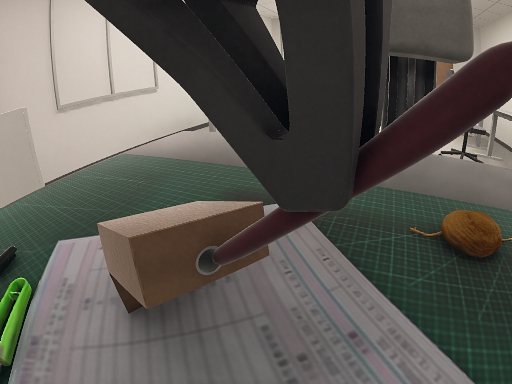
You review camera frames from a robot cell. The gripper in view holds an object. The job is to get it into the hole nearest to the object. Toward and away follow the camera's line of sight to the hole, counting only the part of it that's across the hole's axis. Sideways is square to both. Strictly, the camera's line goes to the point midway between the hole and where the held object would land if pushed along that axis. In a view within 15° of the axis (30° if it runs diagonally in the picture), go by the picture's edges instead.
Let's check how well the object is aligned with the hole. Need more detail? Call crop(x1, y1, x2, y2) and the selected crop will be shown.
crop(170, 220, 290, 340)
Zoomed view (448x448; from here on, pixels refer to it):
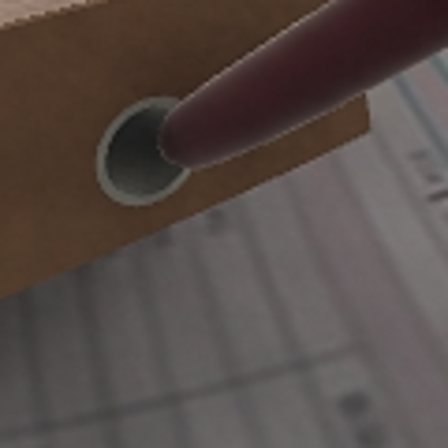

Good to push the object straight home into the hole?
Not yet. Tilt the object's rear end 19 deg toward the bottom of the picture and 19 deg to the far side, pivoting on its leading end. Move the object 1.8 mm toward the bottom of the picture and 1.8 mm to the near side. Then push it straight in.
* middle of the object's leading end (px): (183, 141)
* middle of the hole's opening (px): (150, 151)
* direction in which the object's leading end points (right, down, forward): [-0.51, 0.43, 0.74]
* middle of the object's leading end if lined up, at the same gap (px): (164, 155)
